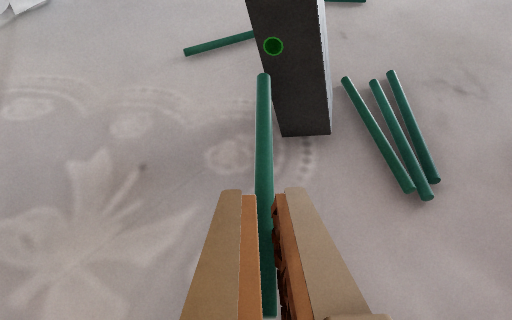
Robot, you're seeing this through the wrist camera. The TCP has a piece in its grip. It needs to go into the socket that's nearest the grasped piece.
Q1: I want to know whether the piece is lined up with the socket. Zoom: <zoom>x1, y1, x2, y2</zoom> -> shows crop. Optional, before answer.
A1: <zoom>190, 20, 320, 150</zoom>
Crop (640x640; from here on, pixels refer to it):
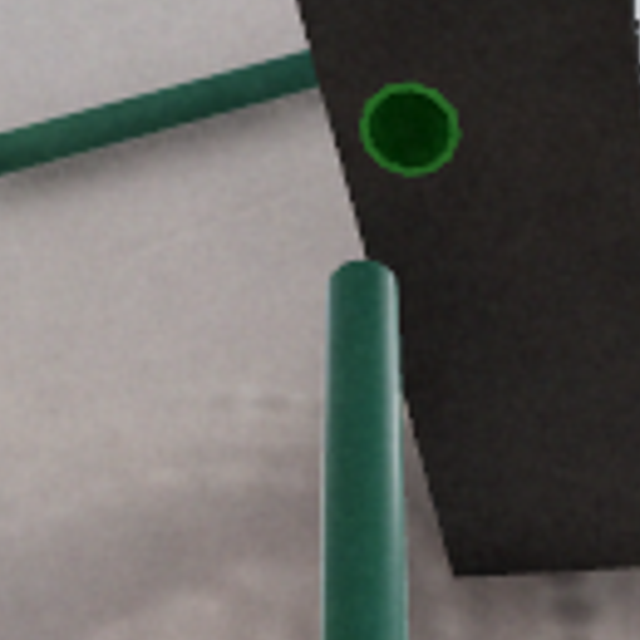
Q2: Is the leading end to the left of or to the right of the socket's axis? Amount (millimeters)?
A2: 0.4 mm left
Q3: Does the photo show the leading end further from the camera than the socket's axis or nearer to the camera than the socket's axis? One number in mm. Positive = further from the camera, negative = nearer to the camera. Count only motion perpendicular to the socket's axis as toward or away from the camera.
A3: +4.5
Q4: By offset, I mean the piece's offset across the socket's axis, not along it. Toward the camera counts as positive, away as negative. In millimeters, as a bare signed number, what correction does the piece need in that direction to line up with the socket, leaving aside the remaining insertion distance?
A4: 4.5
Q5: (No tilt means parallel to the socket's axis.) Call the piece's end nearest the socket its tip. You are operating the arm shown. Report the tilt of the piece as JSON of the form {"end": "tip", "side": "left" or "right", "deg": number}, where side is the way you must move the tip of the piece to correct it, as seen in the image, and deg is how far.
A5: {"end": "tip", "side": "right", "deg": 10}
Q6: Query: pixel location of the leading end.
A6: [361, 285]
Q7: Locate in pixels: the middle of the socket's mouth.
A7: [409, 130]
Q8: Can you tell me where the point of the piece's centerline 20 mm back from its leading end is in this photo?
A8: [362, 486]
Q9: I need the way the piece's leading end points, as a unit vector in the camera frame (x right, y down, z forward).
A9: [0.01, -0.79, 0.62]
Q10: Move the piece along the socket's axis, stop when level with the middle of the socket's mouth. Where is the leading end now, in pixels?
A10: [389, 181]
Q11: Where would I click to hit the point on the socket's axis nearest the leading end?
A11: [381, 233]
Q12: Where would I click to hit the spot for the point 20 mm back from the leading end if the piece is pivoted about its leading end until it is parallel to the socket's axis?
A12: [309, 477]
